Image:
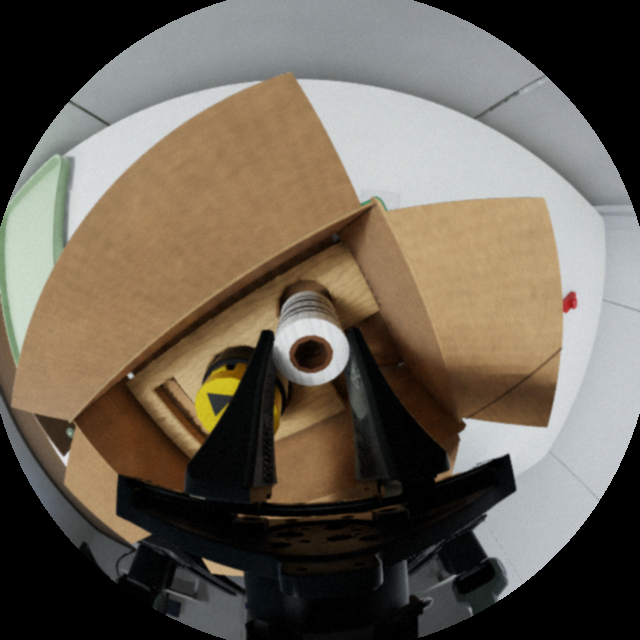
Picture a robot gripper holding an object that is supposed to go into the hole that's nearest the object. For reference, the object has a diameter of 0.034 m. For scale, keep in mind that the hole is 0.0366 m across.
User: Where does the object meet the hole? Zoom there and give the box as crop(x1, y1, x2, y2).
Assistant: crop(240, 260, 360, 380)
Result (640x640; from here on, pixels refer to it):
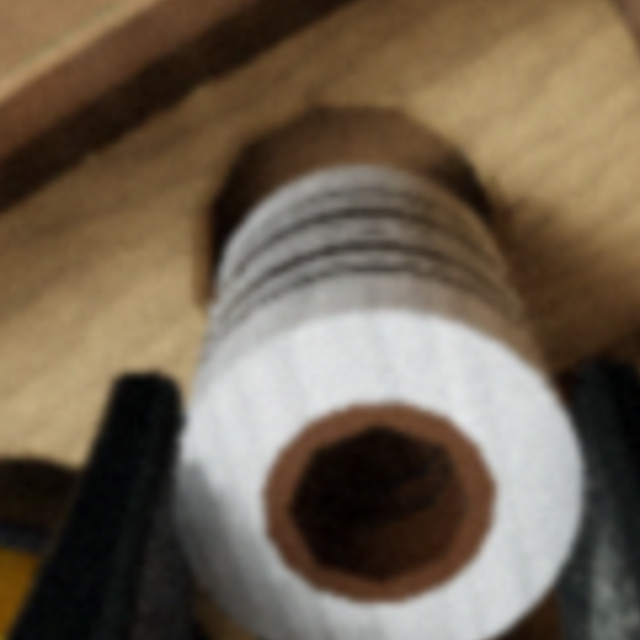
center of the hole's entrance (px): [352, 256]
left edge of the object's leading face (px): [215, 310]
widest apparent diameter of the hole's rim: 318 px
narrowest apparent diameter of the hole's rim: 307 px
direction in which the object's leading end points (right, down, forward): [-0.08, -0.36, 0.93]
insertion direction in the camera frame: [-0.08, -0.25, 0.97]
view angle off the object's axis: 21°
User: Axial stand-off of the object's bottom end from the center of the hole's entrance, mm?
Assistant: Unclear when looking along the axis: roughly 0 to 14 mm. A look from the side would settle it.
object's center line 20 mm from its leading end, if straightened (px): [368, 355]
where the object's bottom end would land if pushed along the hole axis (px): [360, 290]
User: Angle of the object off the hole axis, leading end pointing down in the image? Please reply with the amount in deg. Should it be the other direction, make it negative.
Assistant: -7
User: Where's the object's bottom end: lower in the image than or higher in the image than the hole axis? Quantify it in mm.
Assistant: lower, 4.3 mm
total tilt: 7°
